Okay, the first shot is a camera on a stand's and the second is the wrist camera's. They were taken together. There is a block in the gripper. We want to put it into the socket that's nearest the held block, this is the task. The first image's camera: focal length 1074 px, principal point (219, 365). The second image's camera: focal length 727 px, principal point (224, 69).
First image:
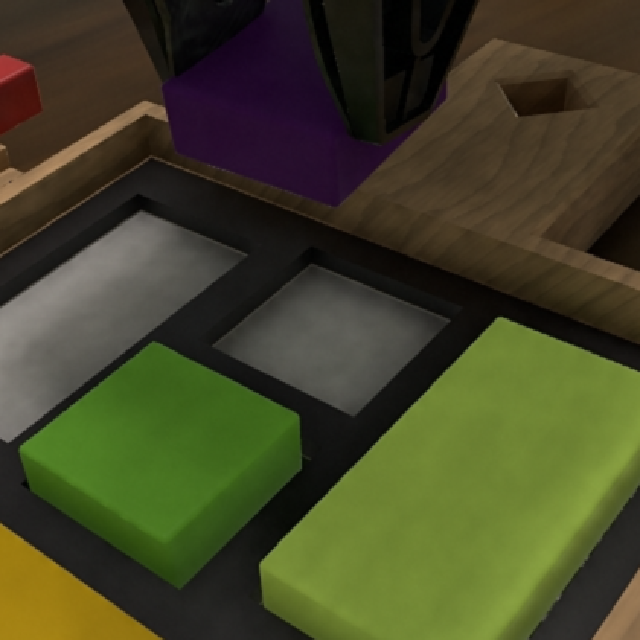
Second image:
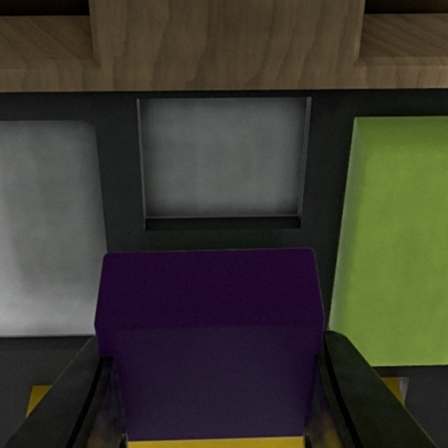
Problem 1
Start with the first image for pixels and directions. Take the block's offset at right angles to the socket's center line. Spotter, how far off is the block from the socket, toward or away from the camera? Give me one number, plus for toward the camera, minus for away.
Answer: -2 mm
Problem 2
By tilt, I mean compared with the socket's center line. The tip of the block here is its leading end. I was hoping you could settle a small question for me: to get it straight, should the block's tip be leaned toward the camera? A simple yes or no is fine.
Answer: Yes
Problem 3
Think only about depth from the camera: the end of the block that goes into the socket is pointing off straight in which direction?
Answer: Away from the camera
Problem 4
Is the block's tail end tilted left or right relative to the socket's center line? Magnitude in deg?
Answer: Left, 3.9°
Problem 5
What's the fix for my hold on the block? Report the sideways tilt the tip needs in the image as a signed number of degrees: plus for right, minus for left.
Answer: -3.9°
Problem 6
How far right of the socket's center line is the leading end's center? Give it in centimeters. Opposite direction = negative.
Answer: -0.2
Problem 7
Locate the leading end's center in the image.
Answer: (310, 127)
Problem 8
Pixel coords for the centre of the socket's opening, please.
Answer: (330, 323)
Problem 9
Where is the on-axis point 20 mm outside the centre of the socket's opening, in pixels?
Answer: (327, 216)
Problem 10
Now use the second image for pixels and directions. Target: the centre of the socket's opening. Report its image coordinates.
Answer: (223, 167)
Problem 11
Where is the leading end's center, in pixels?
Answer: (210, 312)
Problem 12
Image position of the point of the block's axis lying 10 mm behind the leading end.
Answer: (211, 379)
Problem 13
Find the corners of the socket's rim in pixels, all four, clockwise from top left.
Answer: (135, 98), (312, 96), (301, 228), (143, 231)
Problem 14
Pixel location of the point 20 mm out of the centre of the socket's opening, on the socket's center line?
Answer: (227, 247)
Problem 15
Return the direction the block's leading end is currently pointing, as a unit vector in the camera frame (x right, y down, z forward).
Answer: [-0.02, -0.59, 0.81]
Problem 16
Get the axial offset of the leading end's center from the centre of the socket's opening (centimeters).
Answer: 3.3 cm
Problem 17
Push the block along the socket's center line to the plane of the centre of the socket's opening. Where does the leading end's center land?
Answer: (207, 165)
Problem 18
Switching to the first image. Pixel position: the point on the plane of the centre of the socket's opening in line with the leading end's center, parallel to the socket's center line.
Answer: (317, 315)
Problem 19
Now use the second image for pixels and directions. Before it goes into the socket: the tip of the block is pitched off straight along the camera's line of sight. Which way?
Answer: Toward the lens
